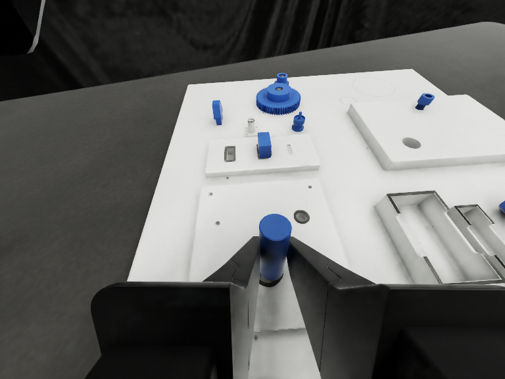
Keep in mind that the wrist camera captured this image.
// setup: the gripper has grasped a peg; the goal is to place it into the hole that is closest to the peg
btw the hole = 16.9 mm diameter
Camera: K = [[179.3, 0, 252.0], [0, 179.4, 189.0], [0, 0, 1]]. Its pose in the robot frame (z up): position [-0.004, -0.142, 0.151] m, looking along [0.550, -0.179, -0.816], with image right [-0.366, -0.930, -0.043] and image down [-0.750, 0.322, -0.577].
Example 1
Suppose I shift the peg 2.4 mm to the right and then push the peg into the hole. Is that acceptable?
No. That move goes the wrong way. Tilt the peg's rear end 11.5° toward the bottom of the picture, pivoting on its bottom. Shift the peg 2.4 mm to the left. Then push it straight in.

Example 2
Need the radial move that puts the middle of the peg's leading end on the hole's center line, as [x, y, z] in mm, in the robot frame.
[1.0, 2.2, 0.0]

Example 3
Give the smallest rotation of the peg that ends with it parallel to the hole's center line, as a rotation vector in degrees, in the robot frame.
[-5, -11, 0]

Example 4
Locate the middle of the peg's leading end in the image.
(271, 268)

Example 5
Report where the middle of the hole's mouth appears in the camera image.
(267, 269)

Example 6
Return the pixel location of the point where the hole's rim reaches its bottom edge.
(268, 283)

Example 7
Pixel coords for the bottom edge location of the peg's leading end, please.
(272, 281)

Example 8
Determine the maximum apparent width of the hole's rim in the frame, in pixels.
27

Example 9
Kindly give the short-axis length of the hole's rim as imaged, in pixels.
25

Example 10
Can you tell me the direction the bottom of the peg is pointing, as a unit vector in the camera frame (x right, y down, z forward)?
[0.04, 0.73, 0.68]

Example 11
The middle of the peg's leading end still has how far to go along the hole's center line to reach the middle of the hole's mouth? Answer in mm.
Can't tell exactly when looking along the axis: about 0 to 5 mm. A side view would help.

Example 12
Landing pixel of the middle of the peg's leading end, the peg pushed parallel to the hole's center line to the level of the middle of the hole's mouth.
(271, 269)
